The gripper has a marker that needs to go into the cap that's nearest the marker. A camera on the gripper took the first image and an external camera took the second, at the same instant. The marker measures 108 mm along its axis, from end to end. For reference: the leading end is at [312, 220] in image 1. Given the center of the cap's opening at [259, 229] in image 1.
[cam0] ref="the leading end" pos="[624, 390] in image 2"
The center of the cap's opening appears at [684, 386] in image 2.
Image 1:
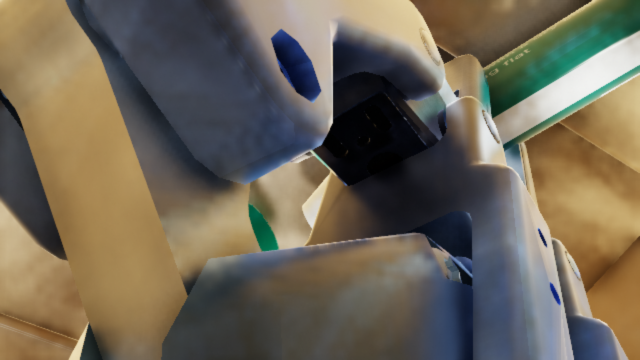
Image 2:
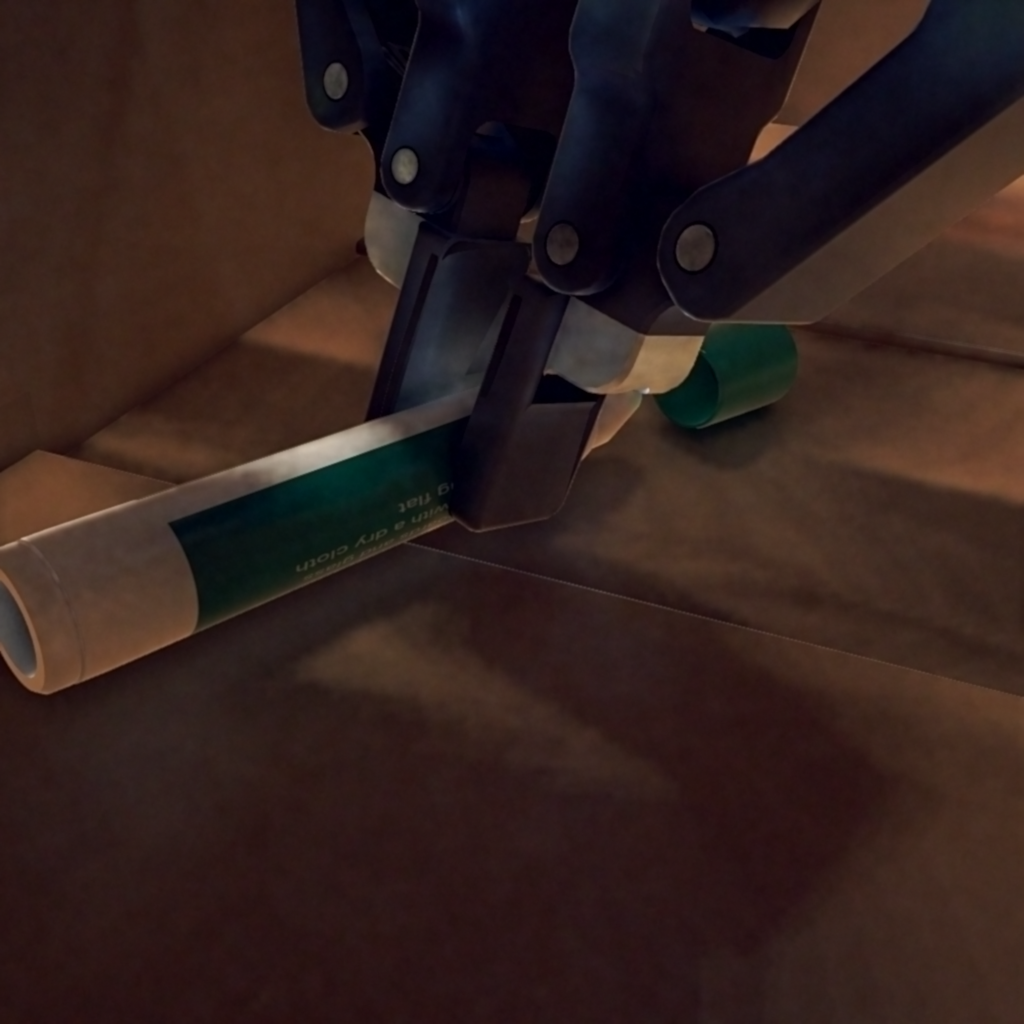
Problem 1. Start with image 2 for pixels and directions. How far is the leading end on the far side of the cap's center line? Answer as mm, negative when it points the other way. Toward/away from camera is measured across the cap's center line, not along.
3.5
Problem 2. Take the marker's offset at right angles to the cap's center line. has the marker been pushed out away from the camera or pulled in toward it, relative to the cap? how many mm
pushed out away from the camera, 3.5 mm
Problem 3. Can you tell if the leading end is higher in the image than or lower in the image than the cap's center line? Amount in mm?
3.5 mm higher
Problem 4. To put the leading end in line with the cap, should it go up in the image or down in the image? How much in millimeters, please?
3.5 mm down
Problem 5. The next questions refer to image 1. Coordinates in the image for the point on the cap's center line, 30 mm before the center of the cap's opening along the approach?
[368, 161]
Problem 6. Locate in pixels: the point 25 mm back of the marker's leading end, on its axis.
[405, 164]
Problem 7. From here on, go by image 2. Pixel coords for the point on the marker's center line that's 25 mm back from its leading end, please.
[525, 428]
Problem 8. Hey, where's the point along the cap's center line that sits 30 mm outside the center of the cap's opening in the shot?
[574, 433]
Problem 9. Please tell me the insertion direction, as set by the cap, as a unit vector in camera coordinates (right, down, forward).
[0.69, -0.33, 0.64]
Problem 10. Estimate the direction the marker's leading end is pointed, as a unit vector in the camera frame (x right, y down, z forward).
[0.70, -0.32, 0.64]
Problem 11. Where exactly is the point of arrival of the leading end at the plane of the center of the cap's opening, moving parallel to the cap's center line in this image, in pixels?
[663, 374]
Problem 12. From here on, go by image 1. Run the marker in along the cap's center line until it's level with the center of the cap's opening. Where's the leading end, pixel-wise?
[272, 244]
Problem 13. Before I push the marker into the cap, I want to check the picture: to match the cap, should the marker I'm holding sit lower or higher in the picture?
higher
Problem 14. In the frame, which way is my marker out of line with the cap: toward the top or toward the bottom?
bottom
